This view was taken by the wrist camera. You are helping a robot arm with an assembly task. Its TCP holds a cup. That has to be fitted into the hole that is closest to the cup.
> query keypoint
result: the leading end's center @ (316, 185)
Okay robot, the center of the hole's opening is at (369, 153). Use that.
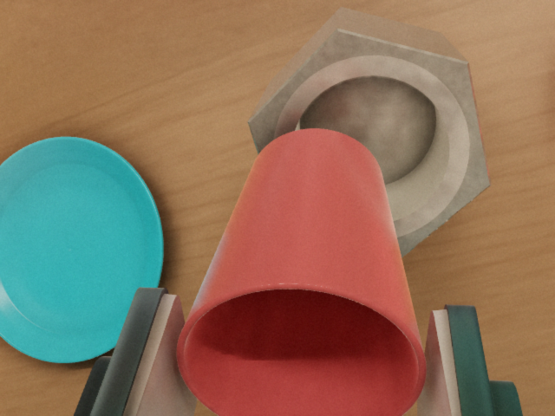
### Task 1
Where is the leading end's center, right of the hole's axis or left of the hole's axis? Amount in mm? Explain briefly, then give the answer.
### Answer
Leading end at (316, 185), hole at (369, 153)
Gap along the axis ≈ 9.6 mm
Pushed straight in, it lands at (318, 171)
Its miss has a component of 50.7 px left
Scale that way ≈ 4.11 px/mm
Offset = 50.7 / 4.11 = 12.3 mm
=> 12.3 mm left
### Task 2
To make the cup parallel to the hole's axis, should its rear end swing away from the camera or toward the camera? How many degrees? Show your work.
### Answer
If it were straight, the cup would be seen about 21° from end-on
It's seen about 36° from end-on
Its rear end leans 36 - 21 = 15° away from the camera, so its leading end points toward the camera
=> 15 deg toward
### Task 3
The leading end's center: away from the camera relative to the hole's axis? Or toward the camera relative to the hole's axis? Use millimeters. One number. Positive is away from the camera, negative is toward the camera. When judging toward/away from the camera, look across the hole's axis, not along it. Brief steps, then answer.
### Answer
Leading end at (316, 185), hole at (369, 153)
Gap along the axis ≈ 9.6 mm
Pushed straight in, it lands at (318, 171)
Its miss has a component of 18.9 px away from the camera
Scale that way ≈ 3.88 px/mm
Offset = 18.9 / 3.88 = 4.9 mm
=> 4.9
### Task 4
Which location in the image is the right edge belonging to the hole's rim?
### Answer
(449, 156)
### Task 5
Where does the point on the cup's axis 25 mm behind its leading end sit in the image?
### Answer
(309, 258)
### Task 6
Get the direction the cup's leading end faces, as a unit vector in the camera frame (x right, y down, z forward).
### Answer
[0.10, -0.62, 0.78]
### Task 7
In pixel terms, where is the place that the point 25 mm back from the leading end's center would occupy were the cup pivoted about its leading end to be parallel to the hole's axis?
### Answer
(309, 230)
